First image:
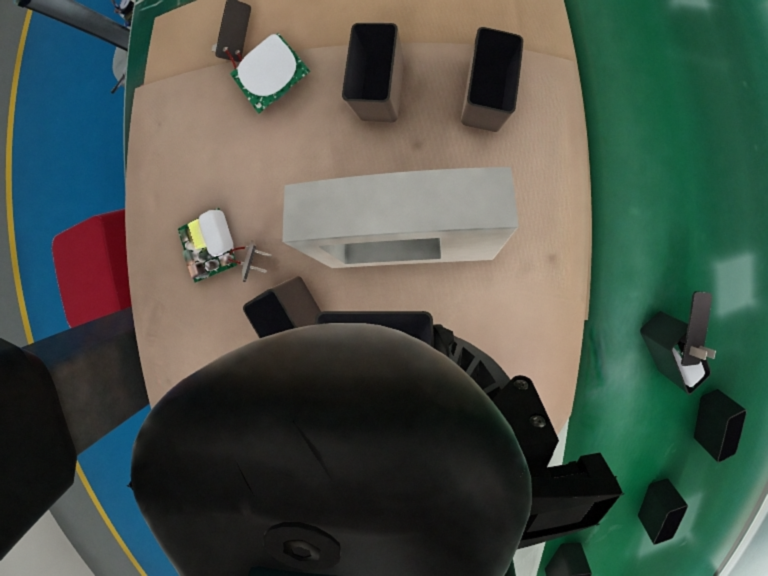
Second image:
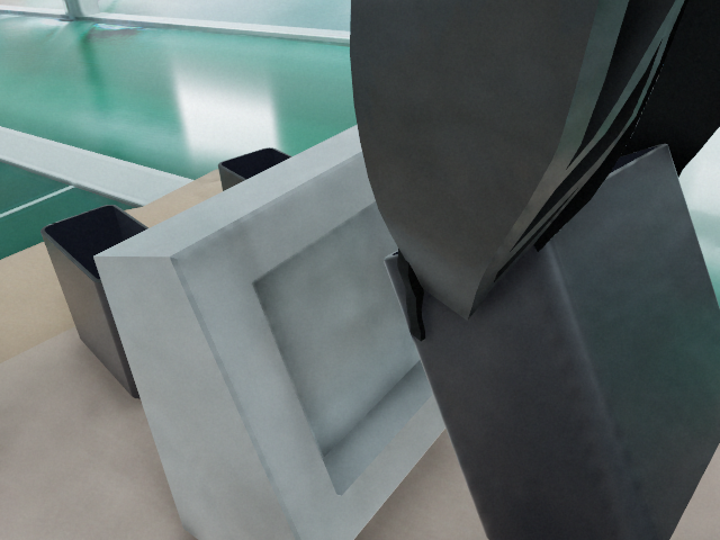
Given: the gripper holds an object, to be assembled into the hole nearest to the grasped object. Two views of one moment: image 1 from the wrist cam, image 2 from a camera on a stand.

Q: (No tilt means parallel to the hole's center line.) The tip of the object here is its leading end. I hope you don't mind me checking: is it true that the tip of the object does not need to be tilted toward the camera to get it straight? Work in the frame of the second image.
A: No

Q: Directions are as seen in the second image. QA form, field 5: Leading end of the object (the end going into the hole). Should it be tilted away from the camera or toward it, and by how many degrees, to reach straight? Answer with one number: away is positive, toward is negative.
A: -6.9°

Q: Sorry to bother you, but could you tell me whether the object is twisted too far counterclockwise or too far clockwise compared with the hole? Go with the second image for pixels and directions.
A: Clockwise

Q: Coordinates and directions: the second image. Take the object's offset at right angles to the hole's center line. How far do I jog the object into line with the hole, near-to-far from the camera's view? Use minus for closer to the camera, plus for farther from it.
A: +7.3 mm

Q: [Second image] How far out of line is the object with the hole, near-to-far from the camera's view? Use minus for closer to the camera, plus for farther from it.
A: -7.3 mm

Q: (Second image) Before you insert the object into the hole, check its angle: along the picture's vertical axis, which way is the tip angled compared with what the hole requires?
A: Down
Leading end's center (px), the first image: (375, 323)
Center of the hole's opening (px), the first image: (385, 252)
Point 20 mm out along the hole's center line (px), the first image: (386, 289)
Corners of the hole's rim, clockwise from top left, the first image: (317, 246), (441, 237), (440, 258), (345, 264)
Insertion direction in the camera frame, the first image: [-0.03, -0.99, 0.11]
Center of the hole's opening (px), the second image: (382, 324)
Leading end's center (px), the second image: (511, 339)
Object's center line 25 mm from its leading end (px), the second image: (643, 324)
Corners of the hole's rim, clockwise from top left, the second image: (251, 282), (420, 171), (469, 352), (338, 499)
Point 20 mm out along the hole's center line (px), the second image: (452, 331)
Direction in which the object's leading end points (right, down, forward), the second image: [-0.67, 0.18, 0.73]
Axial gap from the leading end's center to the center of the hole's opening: 38.1 mm
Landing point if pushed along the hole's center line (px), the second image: (361, 323)
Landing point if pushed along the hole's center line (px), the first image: (373, 252)
